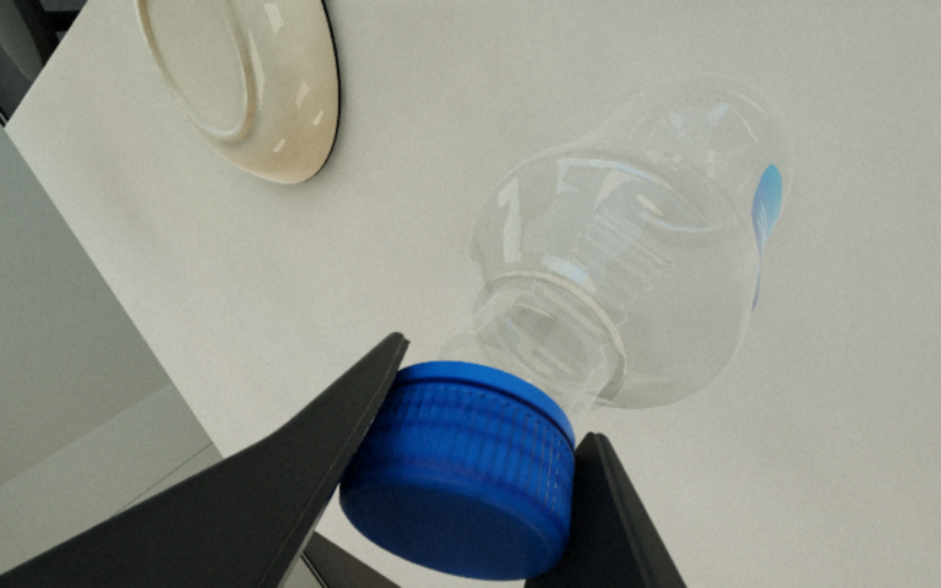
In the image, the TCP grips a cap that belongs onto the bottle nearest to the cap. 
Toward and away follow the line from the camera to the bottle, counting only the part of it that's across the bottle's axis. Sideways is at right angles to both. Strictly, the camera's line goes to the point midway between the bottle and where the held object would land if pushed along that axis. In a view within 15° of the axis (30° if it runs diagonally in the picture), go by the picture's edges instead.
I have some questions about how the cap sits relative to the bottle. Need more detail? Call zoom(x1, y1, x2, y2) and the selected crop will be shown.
zoom(260, 208, 640, 588)
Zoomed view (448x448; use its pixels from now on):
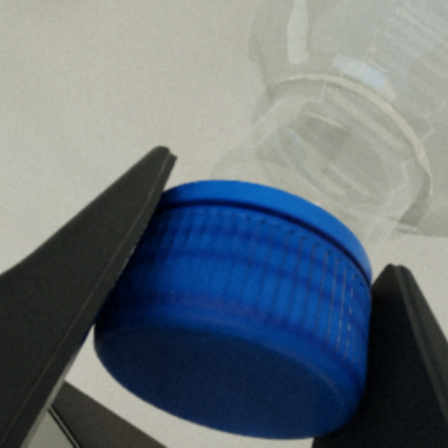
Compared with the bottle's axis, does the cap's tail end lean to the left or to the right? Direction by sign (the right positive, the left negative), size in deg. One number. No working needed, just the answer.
23
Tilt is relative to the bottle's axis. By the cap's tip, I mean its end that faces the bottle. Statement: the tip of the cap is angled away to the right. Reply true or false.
false
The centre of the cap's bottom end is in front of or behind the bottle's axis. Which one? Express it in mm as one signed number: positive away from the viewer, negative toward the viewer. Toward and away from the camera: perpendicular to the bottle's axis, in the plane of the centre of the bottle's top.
-0.4
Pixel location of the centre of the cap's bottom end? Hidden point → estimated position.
(249, 259)
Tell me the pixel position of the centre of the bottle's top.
(280, 225)
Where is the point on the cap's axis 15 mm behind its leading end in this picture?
(222, 373)
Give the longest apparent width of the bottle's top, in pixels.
189 px
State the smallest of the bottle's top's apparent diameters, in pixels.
109 px
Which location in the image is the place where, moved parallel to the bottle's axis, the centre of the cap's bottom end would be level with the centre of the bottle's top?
(280, 223)
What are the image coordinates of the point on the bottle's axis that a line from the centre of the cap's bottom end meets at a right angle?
(250, 261)
